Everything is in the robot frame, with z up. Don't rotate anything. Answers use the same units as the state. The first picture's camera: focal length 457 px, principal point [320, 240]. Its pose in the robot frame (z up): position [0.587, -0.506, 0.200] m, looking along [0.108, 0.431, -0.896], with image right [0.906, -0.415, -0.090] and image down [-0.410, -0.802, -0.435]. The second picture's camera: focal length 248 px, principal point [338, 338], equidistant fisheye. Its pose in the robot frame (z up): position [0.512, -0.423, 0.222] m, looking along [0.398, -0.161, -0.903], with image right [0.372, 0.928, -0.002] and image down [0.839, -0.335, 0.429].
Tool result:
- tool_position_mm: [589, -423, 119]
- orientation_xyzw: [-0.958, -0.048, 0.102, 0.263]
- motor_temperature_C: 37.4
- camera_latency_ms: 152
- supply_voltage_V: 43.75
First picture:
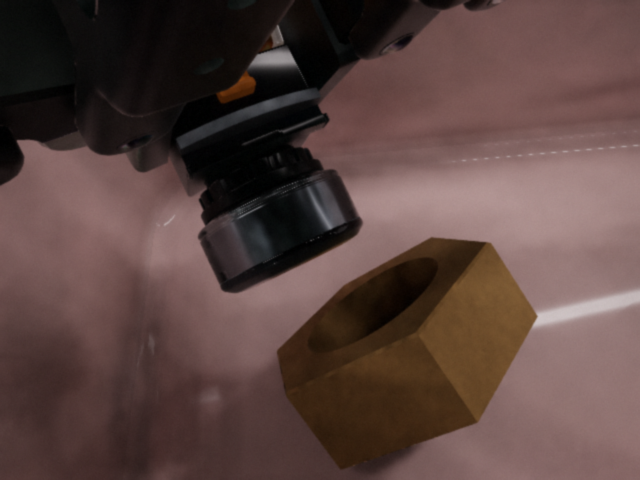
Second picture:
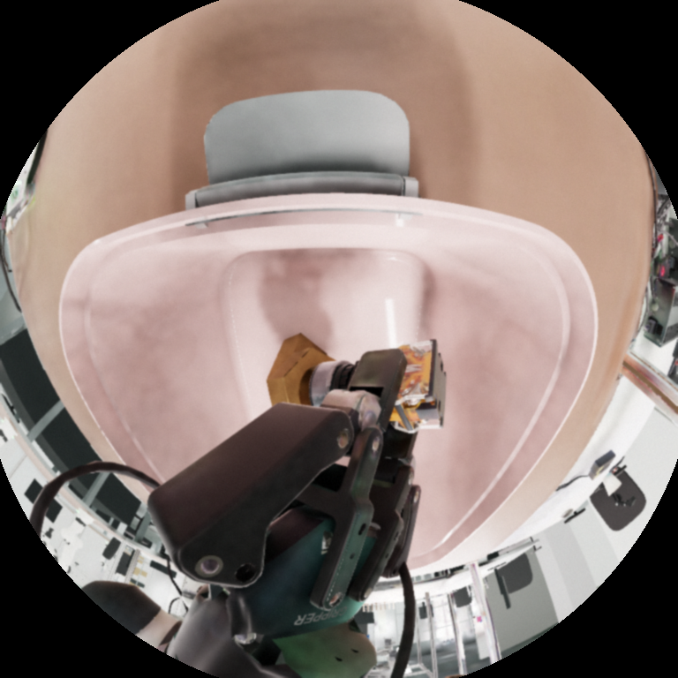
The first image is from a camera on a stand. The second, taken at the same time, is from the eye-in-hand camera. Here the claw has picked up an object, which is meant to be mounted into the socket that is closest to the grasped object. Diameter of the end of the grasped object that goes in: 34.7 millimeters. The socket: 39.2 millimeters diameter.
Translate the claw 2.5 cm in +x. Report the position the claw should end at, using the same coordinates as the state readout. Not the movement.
[614, -423, 119]
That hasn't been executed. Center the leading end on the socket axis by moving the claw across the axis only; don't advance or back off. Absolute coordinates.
[599, -416, 111]
